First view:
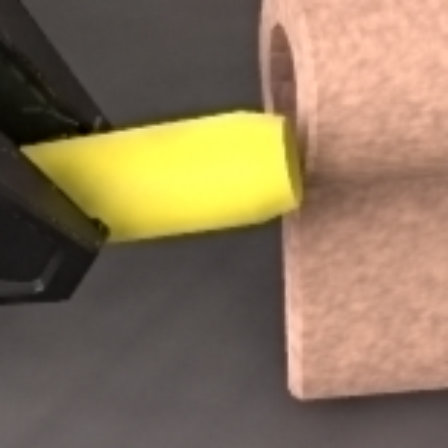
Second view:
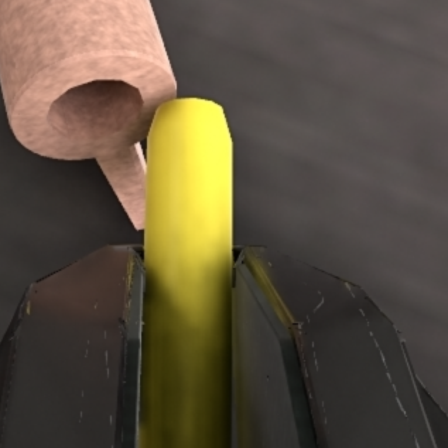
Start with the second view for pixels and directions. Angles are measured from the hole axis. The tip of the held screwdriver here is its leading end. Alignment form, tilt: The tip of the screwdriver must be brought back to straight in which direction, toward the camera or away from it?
The tip must be brought back 11° away from the camera.

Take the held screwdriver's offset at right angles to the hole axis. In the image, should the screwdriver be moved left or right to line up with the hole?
Left

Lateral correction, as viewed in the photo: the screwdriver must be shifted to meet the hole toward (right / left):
Left

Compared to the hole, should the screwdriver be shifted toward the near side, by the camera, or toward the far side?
Toward the near side, 2.8 mm.

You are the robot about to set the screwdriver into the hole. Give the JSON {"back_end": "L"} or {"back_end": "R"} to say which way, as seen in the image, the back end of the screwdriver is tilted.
{"back_end": "L"}

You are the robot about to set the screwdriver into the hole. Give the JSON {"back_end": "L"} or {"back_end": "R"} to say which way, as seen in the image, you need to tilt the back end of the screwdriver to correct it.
{"back_end": "R"}

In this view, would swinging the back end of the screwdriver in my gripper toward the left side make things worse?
Yes
